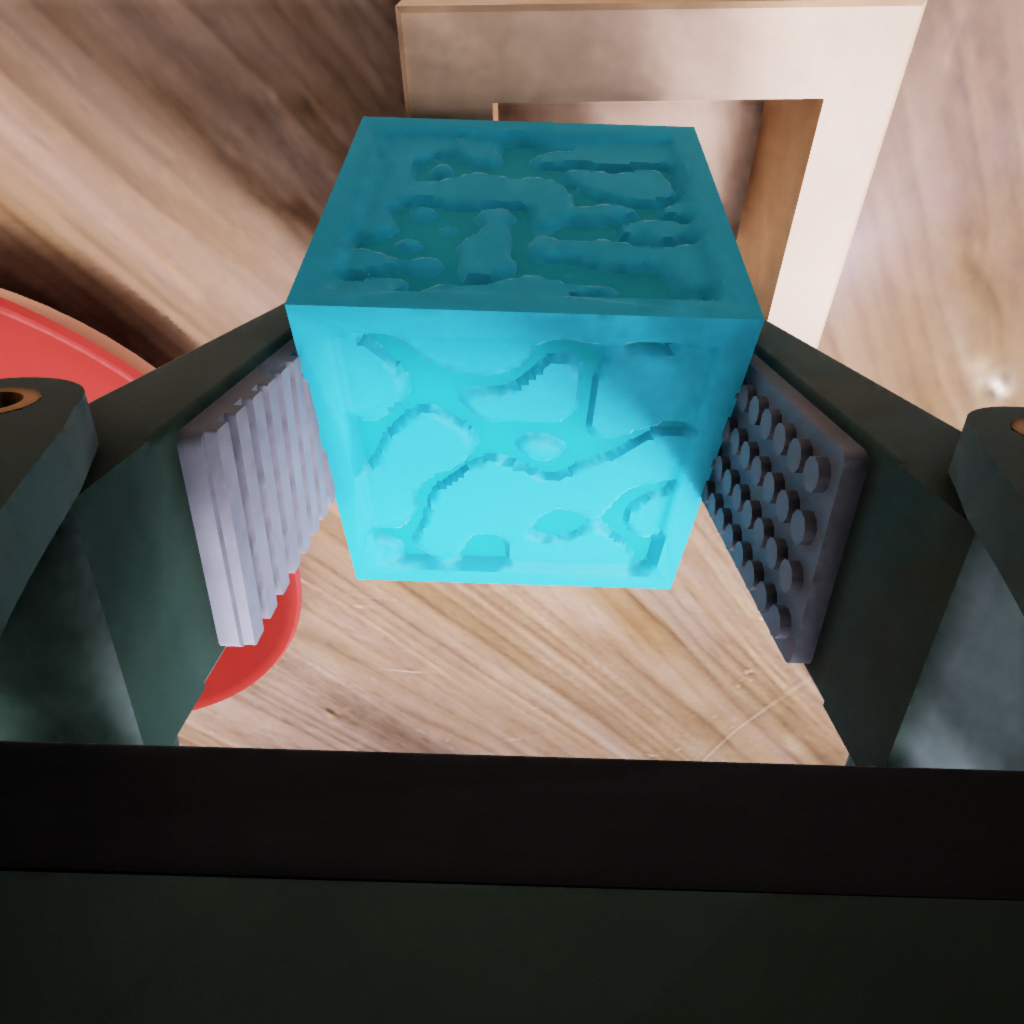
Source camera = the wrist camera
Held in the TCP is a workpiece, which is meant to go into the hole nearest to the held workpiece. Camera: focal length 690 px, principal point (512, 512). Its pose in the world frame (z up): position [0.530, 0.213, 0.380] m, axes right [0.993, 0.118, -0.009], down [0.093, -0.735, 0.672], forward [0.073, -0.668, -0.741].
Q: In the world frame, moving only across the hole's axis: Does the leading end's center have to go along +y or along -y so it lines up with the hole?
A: +y

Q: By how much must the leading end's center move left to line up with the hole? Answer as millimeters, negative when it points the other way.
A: -21

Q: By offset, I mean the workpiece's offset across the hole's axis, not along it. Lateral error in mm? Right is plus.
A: -21 mm

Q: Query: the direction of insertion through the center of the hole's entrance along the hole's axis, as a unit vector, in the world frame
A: [0.00, 0.00, -1.00]

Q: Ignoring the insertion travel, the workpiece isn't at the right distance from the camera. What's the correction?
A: Move it farther from the camera.

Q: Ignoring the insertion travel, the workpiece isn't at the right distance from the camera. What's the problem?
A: It's too close to the camera.

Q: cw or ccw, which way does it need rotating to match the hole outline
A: ccw

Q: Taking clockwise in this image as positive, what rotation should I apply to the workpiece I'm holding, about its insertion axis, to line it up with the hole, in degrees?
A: -2°

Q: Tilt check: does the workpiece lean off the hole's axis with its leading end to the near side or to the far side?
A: near side

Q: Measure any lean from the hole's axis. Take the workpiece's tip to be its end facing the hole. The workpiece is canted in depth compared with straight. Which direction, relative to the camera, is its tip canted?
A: Toward the camera

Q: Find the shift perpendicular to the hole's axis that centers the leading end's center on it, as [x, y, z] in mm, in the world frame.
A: [21.4, 2.0, 0.0]

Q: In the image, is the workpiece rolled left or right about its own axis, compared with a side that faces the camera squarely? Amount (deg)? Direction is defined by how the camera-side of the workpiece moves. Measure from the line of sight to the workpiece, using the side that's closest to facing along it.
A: 1° right

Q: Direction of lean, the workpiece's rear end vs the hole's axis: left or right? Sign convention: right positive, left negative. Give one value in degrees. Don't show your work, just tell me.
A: -2

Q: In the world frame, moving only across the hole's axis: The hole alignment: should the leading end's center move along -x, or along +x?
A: +x

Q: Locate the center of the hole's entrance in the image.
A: (639, 263)

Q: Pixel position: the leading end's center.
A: (523, 272)

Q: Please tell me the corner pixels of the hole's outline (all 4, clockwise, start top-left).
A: (492, 102), (823, 98), (750, 385), (500, 386)

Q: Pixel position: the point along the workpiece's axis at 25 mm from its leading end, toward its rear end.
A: (520, 359)

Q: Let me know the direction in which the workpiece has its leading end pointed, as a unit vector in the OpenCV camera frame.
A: [0.02, -0.76, 0.65]

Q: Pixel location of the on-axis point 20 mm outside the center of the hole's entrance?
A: (654, 312)

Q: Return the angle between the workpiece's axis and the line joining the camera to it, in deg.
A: 31

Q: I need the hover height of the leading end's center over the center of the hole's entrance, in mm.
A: 6

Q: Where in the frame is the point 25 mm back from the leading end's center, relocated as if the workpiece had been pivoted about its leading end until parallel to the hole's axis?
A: (523, 340)

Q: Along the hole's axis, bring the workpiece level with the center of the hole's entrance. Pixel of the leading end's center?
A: (523, 259)
